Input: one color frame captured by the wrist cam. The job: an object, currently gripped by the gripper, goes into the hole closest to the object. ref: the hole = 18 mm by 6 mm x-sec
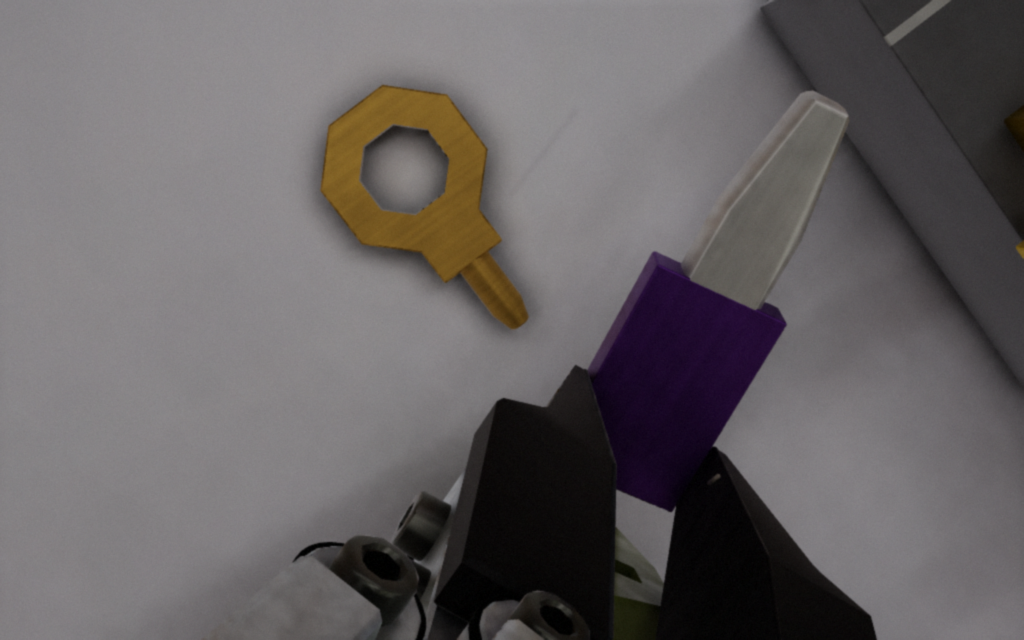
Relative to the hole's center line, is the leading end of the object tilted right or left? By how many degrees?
left, 3.6 deg

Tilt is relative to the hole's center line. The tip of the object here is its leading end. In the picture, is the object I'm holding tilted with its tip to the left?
Yes

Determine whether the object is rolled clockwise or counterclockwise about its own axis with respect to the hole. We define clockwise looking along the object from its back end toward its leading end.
counterclockwise

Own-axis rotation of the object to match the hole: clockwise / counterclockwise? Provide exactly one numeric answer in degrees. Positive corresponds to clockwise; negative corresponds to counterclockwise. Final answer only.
+2.9

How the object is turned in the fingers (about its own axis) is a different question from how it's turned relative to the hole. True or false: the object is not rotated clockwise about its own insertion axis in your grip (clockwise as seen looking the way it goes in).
True

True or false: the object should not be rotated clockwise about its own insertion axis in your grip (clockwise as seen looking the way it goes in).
False

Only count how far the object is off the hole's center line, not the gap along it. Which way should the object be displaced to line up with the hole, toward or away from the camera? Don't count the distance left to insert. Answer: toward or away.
toward

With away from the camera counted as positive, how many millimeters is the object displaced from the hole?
4.1 mm

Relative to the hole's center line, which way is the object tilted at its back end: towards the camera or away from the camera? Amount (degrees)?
towards, 15.2 deg

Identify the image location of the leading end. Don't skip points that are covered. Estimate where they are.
(609, 478)

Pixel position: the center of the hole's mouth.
(572, 546)

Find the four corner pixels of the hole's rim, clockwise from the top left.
(503, 509), (634, 567), (643, 584), (507, 524)

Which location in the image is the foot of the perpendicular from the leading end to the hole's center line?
(604, 481)

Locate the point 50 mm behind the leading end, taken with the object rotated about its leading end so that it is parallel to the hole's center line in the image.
(790, 108)

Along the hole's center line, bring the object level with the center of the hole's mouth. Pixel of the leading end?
(578, 540)
